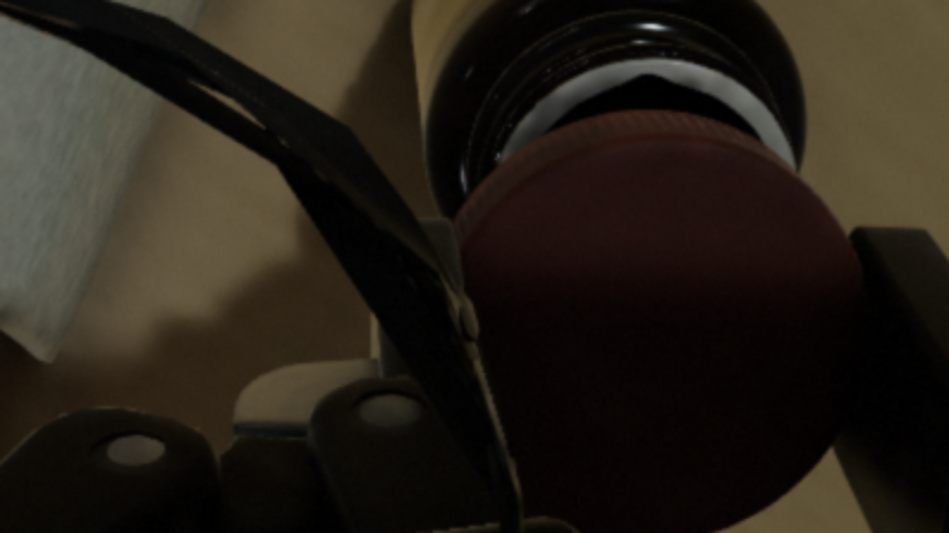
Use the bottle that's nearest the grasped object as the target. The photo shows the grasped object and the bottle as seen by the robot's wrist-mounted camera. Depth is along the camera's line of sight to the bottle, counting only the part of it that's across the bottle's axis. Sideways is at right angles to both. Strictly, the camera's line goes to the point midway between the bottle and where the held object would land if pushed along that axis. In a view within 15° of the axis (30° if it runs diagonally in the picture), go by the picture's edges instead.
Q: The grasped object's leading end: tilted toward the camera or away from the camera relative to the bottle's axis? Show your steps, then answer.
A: If it were straight, the grasped object would be seen about 26° from end-on
It's seen about 21° from end-on
Its back end leans 26 - 21 = 5° toward the camera, so its leading end points away from the camera
Answer: Away
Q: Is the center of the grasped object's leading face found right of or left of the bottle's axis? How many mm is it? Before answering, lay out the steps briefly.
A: Leading end at (633, 315), bottle at (641, 211)
Gap along the axis ≈ 28.1 mm
Pushed straight on, it lands at (598, 212)
Its miss has a component of 41.3 px left
Scale that way ≈ 9.05 px/mm
Offset = 41.3 / 9.05 = 4.6 mm
Answer: 4.6 mm left
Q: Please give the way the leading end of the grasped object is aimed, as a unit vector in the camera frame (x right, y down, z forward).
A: [0.02, -0.36, 0.93]
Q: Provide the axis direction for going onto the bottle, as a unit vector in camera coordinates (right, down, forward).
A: [0.03, -0.46, 0.89]
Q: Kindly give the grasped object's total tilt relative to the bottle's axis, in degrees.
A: 6
